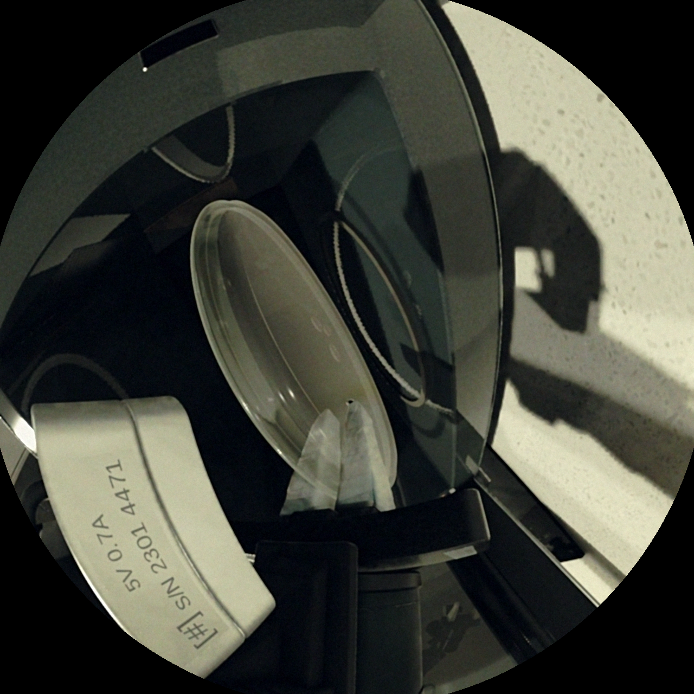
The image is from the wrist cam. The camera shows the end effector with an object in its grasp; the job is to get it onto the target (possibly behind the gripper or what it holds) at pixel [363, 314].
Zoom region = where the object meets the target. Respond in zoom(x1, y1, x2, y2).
zoom(210, 70, 600, 460)
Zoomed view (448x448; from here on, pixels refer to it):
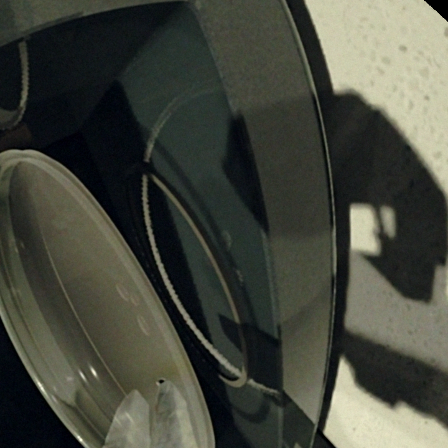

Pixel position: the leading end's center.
[140, 301]

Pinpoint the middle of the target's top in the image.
[175, 280]

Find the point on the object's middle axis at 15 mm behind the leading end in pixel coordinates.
[123, 310]

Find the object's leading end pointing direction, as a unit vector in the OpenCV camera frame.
[0.87, -0.47, -0.14]

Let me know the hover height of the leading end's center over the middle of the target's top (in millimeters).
31.7 mm

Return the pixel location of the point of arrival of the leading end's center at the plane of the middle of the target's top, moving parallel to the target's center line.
[176, 282]

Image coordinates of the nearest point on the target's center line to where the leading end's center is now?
[139, 299]

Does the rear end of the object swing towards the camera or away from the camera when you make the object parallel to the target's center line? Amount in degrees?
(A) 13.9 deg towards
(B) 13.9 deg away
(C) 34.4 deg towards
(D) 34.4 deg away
A

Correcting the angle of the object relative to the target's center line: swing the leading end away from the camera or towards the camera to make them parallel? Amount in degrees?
away, 13.9 deg

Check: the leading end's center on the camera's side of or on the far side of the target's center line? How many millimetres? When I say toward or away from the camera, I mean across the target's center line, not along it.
Can't tell exactly from this view: somewhere between 13.0 mm to the camera's side and 3.0 mm to the far side. I'd look again from closer, or from another side.

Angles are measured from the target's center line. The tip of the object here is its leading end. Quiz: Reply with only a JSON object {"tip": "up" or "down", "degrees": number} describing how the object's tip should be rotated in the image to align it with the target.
{"tip": "down", "degrees": 1.6}

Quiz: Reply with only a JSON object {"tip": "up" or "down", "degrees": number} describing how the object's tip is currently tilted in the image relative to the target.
{"tip": "up", "degrees": 1.6}
